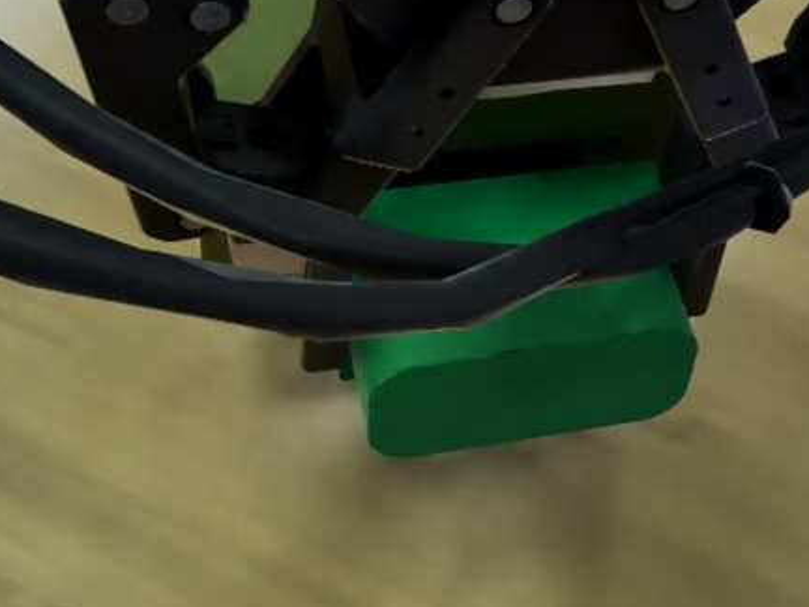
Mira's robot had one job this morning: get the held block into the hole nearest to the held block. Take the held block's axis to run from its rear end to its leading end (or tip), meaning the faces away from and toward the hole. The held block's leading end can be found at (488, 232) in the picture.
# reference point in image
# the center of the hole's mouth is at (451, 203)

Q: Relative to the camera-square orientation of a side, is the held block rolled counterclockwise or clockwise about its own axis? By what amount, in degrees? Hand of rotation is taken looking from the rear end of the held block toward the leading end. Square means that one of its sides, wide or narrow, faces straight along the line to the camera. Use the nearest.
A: clockwise, 14.6°

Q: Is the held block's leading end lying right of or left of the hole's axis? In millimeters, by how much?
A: right, 6 mm

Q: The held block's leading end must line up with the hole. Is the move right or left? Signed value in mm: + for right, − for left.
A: -6

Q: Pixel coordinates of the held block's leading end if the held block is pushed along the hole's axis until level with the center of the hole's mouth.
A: (479, 197)

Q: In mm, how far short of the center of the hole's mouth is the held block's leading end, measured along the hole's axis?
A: 9 mm

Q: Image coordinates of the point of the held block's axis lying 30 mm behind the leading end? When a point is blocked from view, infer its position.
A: (524, 354)

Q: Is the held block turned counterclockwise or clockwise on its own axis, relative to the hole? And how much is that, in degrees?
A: counterclockwise, 0.6°

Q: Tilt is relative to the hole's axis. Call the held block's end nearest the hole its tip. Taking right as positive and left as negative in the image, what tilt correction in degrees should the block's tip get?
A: 1.7°

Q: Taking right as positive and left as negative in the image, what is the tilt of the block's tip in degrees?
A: -1.7°

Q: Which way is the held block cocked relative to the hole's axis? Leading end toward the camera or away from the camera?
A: away

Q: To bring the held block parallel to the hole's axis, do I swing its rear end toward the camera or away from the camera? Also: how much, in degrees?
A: away, 3.9°

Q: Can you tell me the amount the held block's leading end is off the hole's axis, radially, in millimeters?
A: 6 mm
